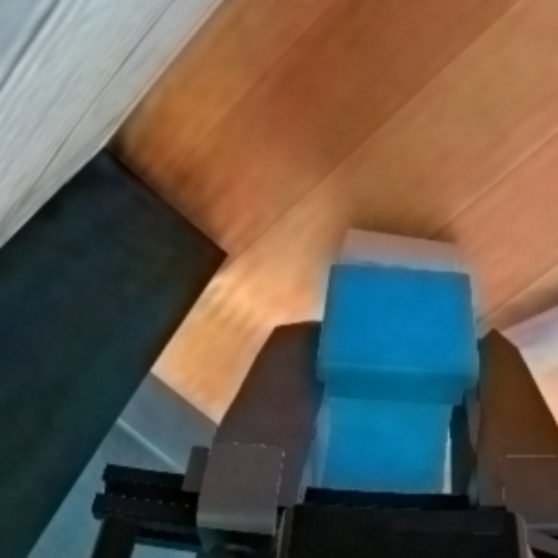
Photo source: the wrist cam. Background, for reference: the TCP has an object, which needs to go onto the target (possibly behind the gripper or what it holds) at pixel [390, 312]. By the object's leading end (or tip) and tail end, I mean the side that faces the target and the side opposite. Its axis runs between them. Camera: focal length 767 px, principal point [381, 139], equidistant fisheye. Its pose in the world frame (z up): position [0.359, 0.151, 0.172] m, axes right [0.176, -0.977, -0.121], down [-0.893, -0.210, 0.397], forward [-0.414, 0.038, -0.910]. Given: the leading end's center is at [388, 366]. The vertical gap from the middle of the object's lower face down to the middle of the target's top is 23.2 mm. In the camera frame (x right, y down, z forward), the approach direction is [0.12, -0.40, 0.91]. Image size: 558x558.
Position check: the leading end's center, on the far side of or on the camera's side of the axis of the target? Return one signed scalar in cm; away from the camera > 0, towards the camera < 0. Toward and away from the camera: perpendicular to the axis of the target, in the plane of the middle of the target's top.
-0.21
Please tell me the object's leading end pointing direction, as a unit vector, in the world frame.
[0.07, 0.11, -0.99]
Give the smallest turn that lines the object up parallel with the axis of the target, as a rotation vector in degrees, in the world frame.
[-6, 4, 0]
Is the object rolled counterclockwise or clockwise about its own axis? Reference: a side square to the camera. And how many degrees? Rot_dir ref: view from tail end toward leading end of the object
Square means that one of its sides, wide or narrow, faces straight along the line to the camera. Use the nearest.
clockwise, 4 degrees
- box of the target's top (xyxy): [331, 255, 455, 364]
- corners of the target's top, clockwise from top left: [337, 255], [455, 271], [440, 364], [331, 349]
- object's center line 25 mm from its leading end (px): [386, 451]
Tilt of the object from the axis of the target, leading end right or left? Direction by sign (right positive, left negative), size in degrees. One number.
-6
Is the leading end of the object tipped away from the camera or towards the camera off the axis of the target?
towards
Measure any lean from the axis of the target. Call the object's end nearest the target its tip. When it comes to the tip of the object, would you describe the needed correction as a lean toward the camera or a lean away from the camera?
Away
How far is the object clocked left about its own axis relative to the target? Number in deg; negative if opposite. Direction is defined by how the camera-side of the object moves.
0
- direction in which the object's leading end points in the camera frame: [0.03, -0.48, 0.88]
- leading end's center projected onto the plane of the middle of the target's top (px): [399, 307]
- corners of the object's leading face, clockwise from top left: [330, 258], [470, 269], [435, 449], [322, 442]
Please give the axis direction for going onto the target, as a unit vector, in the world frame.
[0.00, 0.00, -1.00]
